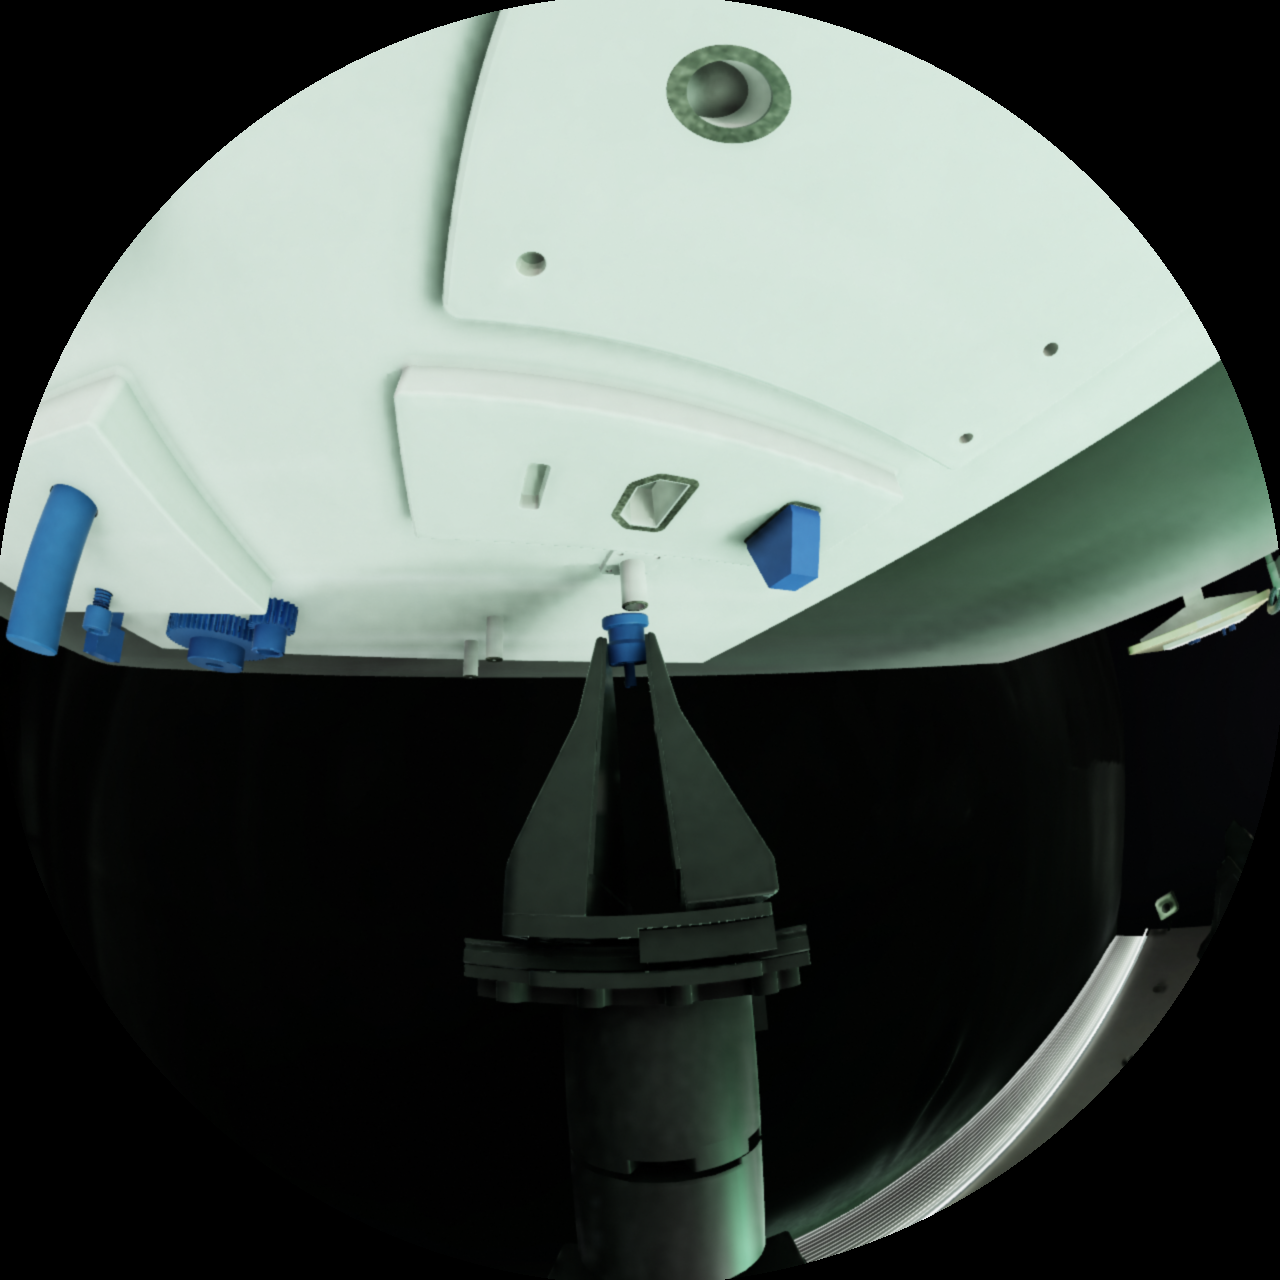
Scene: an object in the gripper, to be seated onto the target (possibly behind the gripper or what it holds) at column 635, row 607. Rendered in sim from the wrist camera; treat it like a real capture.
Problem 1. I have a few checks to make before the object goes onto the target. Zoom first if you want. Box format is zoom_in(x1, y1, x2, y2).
zoom_in(570, 560, 710, 700)
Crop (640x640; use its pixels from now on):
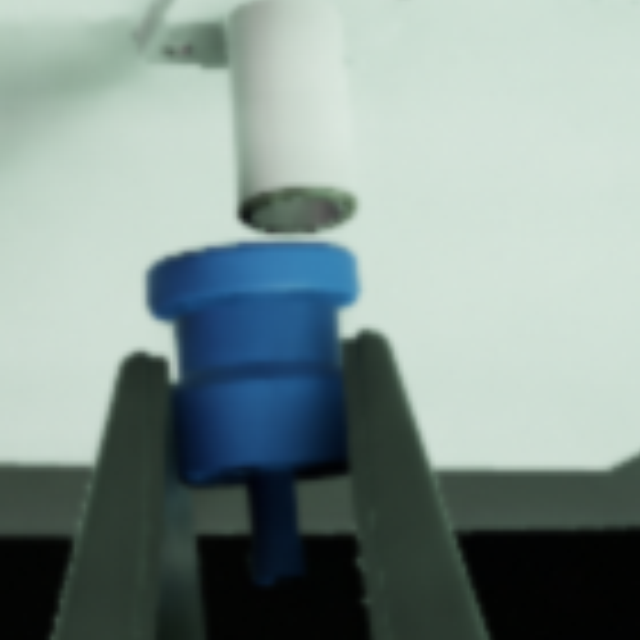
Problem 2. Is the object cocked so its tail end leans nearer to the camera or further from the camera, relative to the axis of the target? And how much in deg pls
8 degrees further
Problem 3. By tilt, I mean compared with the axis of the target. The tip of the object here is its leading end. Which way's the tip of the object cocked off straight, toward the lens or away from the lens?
Toward
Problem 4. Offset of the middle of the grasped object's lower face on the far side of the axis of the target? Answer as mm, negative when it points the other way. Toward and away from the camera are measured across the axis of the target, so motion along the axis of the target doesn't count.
-0.3
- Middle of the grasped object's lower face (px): [250, 259]
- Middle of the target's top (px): [298, 215]
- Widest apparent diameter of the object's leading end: 213 px
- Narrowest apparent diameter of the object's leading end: 40 px
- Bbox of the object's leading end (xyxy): [143, 236, 355, 280]
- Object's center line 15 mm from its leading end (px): [269, 477]
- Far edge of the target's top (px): [299, 236]
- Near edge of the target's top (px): [297, 193]
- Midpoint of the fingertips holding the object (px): [272, 394]
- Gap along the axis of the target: 3.0 mm
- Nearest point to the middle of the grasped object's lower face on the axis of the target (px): [301, 257]
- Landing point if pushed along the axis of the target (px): [247, 218]
